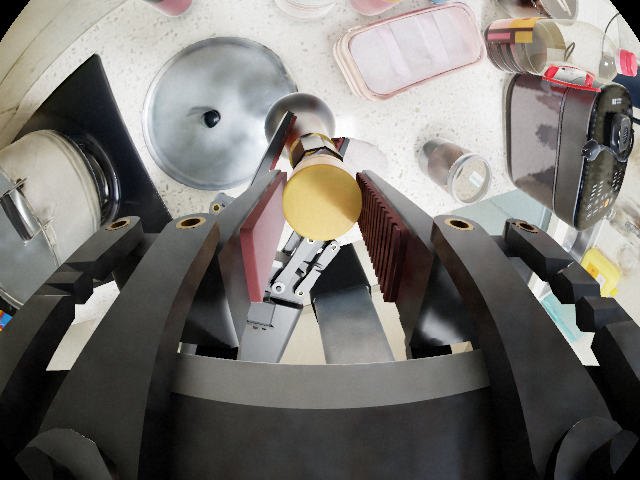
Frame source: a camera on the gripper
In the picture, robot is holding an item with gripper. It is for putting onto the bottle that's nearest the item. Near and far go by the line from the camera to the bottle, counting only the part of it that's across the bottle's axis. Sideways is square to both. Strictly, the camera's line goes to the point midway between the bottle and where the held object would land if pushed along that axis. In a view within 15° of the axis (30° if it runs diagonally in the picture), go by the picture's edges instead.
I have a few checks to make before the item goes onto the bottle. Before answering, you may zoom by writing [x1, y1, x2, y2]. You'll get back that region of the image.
[280, 130, 400, 250]
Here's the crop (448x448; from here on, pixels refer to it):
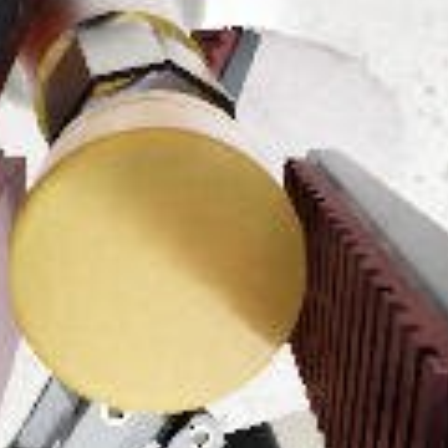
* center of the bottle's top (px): (149, 153)
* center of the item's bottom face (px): (154, 205)
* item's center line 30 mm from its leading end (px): (156, 274)
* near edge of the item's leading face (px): (108, 98)
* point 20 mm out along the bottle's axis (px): (173, 205)
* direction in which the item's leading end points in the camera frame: [0.00, -0.45, 0.89]
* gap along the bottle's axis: 5 mm
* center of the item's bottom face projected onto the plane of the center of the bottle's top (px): (149, 193)
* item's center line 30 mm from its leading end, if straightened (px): (194, 304)
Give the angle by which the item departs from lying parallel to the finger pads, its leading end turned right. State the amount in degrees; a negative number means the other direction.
0
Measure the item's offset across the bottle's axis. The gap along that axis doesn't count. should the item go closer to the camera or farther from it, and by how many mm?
closer to the camera, 6 mm
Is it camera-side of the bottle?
No.
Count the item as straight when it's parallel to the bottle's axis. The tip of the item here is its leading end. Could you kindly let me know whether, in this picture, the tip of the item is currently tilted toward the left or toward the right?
The tip is tilted toward the right.
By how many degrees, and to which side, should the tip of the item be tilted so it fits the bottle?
5° to the left
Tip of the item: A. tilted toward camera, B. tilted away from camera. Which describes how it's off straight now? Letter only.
B
